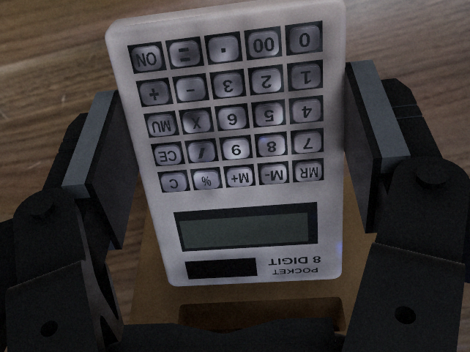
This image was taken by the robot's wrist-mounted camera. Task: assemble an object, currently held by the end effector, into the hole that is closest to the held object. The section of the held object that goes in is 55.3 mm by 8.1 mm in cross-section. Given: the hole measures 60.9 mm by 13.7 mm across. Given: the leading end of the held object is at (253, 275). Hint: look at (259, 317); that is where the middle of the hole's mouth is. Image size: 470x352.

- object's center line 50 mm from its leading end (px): (236, 144)
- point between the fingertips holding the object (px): (233, 112)
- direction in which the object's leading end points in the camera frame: [0.15, 0.82, 0.55]
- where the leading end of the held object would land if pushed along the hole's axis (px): (259, 318)
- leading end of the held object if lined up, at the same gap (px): (252, 274)
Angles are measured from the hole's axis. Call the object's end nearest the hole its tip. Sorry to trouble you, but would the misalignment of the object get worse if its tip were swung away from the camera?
No
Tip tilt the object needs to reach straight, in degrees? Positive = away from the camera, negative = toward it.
+11°
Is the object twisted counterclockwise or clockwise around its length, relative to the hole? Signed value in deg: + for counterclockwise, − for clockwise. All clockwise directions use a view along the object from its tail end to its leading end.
0
